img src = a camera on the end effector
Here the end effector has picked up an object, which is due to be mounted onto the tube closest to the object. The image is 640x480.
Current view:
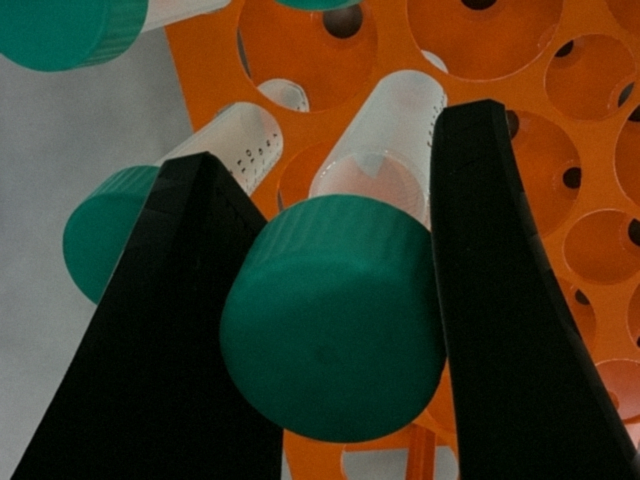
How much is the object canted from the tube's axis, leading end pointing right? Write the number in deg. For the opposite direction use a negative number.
+1

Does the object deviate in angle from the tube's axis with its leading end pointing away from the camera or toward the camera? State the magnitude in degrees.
toward, 3°

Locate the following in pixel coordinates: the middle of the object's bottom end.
(349, 292)

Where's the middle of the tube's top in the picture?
(369, 207)

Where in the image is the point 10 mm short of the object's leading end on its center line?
(329, 348)

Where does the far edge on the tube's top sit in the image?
(351, 261)

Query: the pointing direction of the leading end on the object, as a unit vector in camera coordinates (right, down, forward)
[0.21, -0.43, 0.88]

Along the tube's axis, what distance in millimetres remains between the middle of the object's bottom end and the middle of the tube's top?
24 mm

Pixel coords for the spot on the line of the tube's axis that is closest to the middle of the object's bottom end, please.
(340, 289)

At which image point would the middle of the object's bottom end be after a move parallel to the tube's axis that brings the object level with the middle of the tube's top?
(376, 209)
